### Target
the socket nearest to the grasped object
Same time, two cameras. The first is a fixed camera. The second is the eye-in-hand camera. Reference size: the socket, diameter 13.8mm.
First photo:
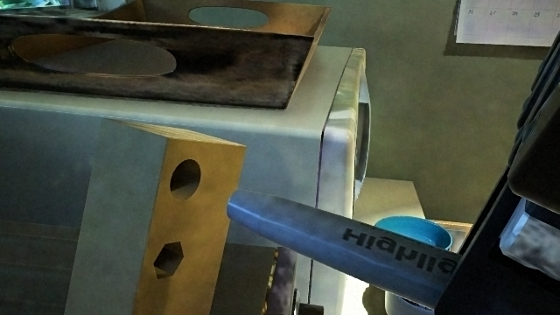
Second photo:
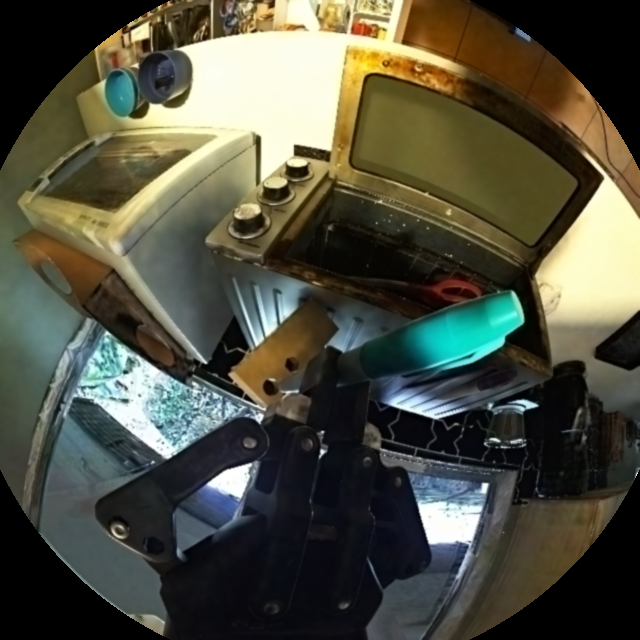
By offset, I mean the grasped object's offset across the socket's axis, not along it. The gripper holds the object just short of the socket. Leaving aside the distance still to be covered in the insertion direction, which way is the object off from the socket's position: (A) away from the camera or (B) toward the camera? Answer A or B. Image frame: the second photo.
A

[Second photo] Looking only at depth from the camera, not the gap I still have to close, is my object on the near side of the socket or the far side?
It's on the far side.

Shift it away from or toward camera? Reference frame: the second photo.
Toward

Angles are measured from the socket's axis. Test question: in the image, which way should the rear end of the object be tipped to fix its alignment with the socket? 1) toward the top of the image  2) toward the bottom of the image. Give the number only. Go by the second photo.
2

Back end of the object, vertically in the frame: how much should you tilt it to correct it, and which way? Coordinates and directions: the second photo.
3.4°, down

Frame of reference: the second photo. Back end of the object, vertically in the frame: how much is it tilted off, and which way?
3.4°, up
